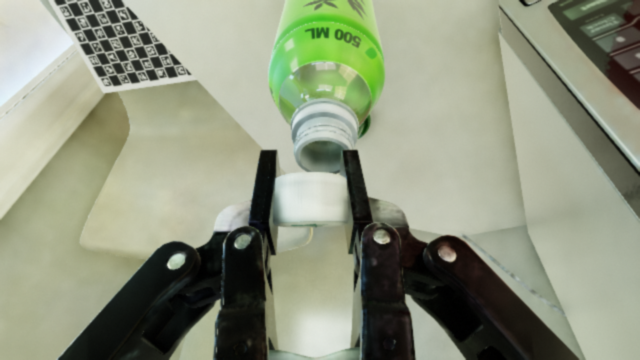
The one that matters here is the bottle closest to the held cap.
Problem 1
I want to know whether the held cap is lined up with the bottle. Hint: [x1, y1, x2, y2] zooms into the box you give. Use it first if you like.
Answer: [240, 60, 410, 230]
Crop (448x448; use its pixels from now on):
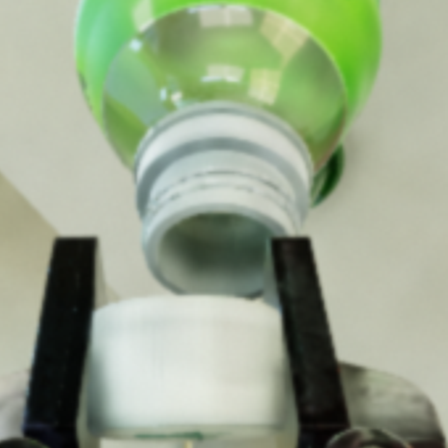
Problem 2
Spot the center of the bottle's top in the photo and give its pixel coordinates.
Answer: [220, 258]
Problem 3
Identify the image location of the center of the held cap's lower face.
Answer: [185, 318]
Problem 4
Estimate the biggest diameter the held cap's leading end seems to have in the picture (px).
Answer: 200
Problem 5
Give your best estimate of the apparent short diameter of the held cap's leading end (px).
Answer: 47
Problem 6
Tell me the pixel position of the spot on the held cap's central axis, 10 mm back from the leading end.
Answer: [186, 385]
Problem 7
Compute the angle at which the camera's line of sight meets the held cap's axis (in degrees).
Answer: 77
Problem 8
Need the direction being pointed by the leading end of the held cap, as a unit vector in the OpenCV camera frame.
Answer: [-0.02, -0.97, 0.23]
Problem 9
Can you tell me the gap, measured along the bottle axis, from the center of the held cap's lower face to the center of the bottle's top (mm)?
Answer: 16
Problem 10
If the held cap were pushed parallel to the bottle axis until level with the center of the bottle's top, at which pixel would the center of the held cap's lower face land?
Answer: [191, 241]
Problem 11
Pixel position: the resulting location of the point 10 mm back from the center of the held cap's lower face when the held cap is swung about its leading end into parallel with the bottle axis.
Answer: [182, 374]
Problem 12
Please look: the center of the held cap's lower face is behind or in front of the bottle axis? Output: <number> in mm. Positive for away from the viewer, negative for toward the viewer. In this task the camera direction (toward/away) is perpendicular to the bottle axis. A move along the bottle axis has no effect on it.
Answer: -4
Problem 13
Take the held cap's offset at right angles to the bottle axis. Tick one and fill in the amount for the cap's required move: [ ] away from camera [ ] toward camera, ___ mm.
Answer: Away from camera, 4 mm
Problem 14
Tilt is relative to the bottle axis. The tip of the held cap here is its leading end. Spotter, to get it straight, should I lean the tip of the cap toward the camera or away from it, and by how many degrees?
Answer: Away from the camera, 25°
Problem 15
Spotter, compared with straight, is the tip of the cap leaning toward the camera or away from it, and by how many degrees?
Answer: Toward the camera, 25°
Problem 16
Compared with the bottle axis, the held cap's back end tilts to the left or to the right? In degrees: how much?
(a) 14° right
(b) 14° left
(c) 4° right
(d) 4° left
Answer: c
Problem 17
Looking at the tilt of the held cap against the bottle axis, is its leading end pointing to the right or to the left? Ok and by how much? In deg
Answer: 4° left
